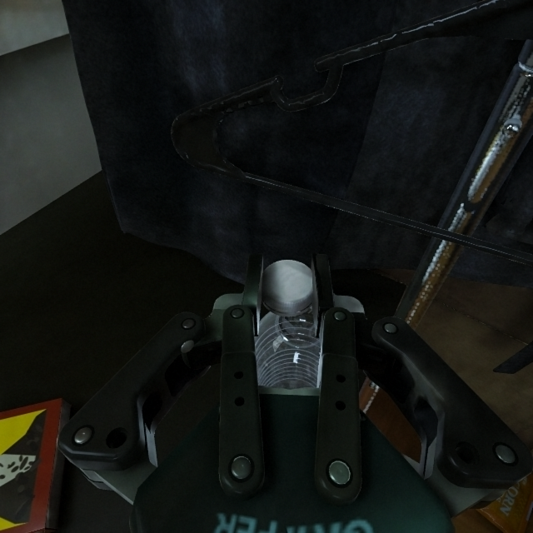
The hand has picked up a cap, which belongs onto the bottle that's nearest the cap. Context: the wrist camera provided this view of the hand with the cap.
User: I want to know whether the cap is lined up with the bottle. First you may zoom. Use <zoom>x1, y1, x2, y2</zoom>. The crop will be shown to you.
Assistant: <zoom>220, 240, 360, 380</zoom>
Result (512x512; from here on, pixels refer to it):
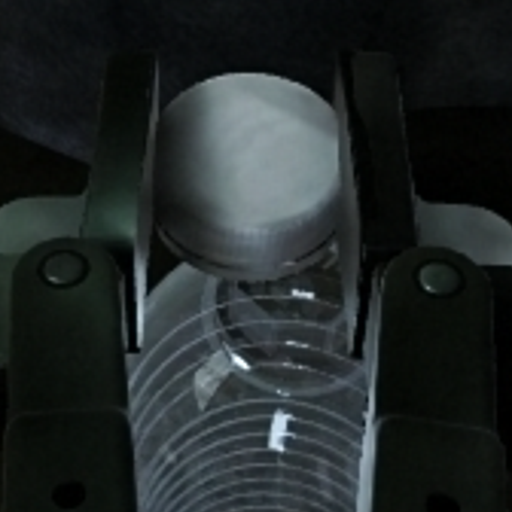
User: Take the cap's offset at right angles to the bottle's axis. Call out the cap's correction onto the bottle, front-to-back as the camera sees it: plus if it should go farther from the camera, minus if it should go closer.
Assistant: -3 mm
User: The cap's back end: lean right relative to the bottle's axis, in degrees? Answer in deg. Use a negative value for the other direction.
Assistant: 0
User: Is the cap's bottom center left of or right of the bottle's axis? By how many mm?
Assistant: Left, 8 mm
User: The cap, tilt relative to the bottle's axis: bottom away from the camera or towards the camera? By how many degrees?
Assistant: 0°
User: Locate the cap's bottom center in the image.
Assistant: [248, 196]
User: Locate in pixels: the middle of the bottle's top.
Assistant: [300, 265]
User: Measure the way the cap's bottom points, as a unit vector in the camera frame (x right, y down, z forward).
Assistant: [0.03, 0.64, 0.76]
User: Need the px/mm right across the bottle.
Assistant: 6.8
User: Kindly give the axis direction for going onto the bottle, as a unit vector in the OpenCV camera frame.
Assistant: [0.03, 0.65, 0.76]
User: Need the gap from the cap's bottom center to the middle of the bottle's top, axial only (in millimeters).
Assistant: 13 mm
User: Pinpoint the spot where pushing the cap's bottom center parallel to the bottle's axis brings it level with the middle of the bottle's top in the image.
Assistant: [246, 246]
